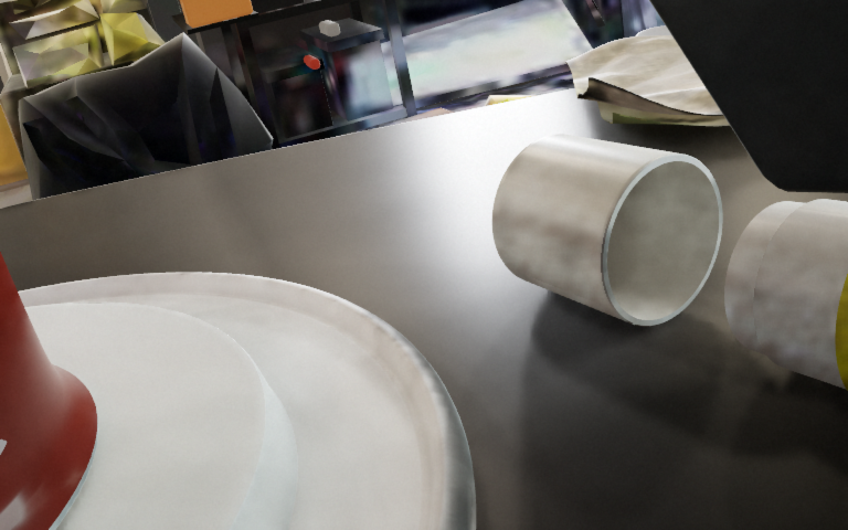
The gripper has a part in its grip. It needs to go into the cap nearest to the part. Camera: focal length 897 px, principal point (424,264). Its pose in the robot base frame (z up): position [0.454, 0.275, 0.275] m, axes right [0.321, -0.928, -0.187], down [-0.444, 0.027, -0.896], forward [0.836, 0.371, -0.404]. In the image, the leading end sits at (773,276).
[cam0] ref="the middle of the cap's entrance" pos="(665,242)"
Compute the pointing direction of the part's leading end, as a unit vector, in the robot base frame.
[0.60, 0.79, -0.07]

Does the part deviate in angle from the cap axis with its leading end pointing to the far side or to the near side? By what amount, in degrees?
Far side, 3 degrees

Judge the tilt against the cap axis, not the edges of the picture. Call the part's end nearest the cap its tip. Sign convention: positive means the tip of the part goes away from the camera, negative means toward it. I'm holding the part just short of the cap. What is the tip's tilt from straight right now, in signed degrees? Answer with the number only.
3

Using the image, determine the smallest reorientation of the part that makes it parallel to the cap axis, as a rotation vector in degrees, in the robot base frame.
[3, -2, 1]

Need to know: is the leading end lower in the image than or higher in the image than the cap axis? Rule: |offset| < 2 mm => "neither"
neither

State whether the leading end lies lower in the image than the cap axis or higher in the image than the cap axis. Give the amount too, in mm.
Lower, 0.6 mm

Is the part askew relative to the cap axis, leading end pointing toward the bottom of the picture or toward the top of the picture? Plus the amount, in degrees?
Down, 3 degrees

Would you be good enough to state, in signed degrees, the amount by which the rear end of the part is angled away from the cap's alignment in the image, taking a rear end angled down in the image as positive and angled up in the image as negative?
-3°

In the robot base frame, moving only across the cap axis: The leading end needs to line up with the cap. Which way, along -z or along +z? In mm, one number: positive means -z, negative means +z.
-1.9

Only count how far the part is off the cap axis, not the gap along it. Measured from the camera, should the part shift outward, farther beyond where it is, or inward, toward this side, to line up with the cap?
Inward

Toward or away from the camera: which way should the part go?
Toward the camera

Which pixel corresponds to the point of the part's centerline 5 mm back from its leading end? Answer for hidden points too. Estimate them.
(801,283)

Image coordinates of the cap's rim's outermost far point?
(713,256)

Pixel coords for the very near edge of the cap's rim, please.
(612,226)

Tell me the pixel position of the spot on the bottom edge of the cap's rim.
(641,320)

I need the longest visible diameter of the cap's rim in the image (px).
163 px

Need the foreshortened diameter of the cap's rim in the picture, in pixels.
104 px

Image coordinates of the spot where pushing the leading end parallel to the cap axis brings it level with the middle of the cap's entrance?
(674,248)
